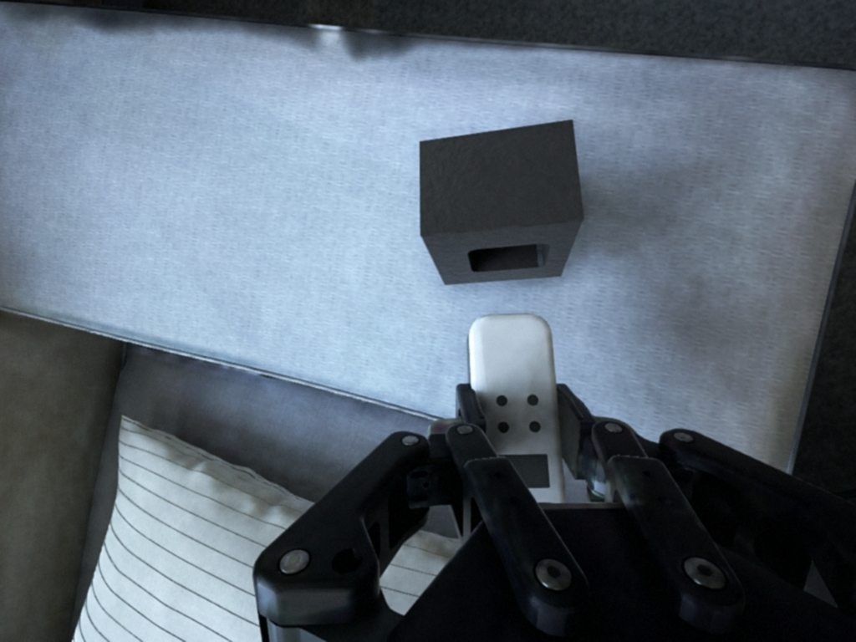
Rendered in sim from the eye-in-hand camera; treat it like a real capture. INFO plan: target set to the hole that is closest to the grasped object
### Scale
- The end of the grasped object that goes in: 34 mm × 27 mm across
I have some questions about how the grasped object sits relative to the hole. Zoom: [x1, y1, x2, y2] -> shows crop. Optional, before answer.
[320, 160, 670, 510]
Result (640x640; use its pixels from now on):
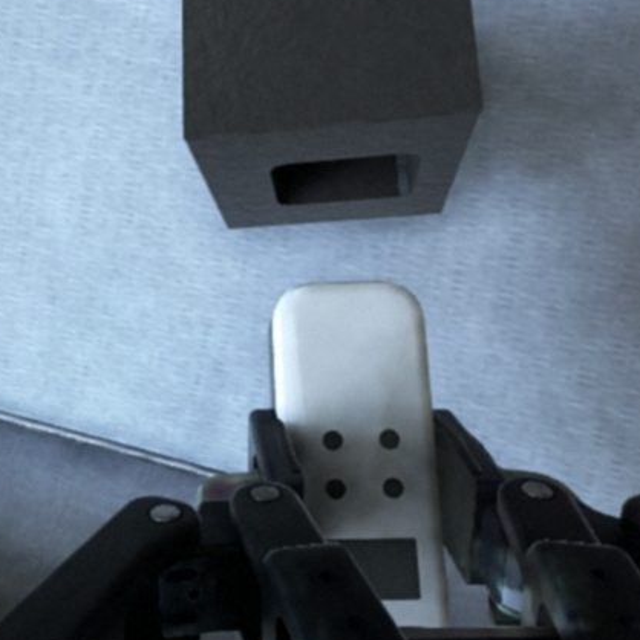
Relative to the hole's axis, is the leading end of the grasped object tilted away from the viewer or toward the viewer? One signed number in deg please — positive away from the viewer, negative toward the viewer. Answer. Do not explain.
-0.8
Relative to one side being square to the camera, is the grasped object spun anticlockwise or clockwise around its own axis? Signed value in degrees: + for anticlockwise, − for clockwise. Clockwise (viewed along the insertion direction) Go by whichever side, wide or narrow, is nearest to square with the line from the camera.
-10.8
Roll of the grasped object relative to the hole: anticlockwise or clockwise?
Clockwise
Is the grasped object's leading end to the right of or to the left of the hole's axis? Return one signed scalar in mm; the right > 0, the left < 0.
-2.9
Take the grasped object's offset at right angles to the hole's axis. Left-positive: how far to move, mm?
-2.9 mm
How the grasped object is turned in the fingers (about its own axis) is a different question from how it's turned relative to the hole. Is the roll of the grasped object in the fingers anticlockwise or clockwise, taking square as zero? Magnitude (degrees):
Anticlockwise, 0.2°
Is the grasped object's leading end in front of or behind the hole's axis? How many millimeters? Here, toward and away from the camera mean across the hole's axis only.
Behind, 1.5 mm
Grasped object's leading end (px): (338, 290)
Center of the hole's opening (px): (344, 181)
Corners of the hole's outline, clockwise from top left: (268, 165), (423, 151), (411, 196), (278, 206)
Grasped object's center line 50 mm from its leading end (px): (352, 505)
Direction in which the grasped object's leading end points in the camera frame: [-0.02, -0.98, 0.22]
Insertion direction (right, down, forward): [-0.01, -0.97, 0.23]
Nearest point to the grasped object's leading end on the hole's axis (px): (350, 288)
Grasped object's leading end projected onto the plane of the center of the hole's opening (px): (332, 184)
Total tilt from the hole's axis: 0.9°
